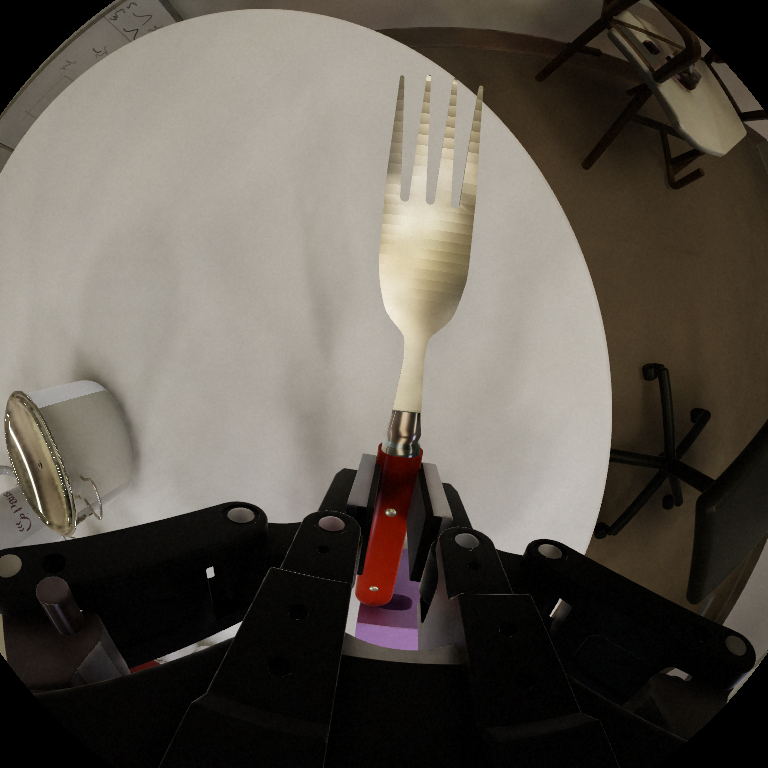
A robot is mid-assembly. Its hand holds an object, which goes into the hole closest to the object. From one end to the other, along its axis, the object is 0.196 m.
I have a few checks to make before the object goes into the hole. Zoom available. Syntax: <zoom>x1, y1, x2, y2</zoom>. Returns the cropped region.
<zoom>290, 460, 460, 630</zoom>
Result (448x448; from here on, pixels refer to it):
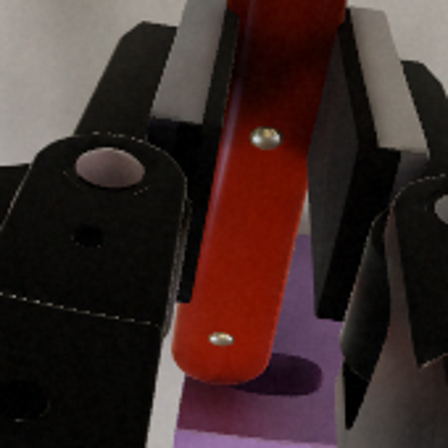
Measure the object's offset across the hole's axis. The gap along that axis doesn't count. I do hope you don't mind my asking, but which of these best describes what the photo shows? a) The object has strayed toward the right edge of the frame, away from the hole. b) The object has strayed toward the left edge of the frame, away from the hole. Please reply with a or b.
b
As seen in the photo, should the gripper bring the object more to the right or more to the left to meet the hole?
It should bring it more to the right.
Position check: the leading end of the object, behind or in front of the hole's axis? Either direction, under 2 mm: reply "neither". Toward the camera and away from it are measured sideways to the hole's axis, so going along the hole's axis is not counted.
In front
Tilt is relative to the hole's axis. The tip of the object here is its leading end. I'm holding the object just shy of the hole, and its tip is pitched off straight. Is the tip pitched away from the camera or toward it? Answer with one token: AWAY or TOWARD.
AWAY
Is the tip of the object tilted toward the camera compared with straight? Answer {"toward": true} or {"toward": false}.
{"toward": false}
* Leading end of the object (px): x=216, y=374
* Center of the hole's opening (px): x=270, y=373
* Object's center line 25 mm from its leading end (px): x=228, y=300
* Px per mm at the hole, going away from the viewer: 3.7
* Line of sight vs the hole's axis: 42°
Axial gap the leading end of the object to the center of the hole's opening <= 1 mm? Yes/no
Yes
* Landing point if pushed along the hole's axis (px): x=216, y=376
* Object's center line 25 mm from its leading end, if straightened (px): x=232, y=280
